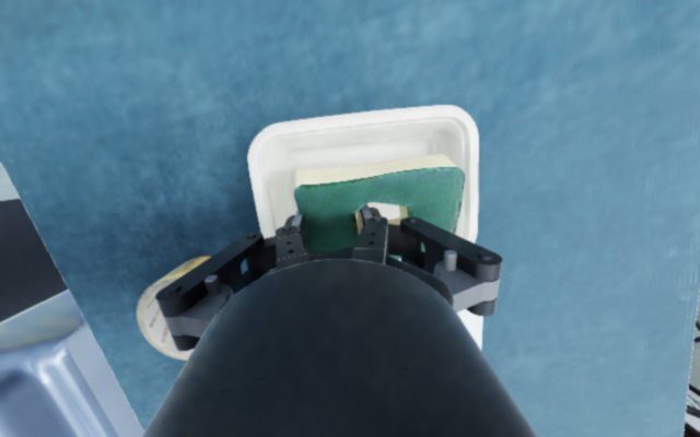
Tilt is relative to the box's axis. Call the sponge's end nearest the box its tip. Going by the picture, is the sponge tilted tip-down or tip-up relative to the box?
tip-up
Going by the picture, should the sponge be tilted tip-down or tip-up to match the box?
tip-down
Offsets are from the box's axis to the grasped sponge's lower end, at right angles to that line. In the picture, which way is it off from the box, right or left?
right
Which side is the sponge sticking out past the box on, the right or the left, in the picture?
right
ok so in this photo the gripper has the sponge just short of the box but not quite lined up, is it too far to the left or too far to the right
too far to the right
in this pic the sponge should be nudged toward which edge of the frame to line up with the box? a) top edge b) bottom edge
a
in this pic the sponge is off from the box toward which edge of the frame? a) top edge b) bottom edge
b
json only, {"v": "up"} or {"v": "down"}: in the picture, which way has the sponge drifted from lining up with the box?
{"v": "down"}
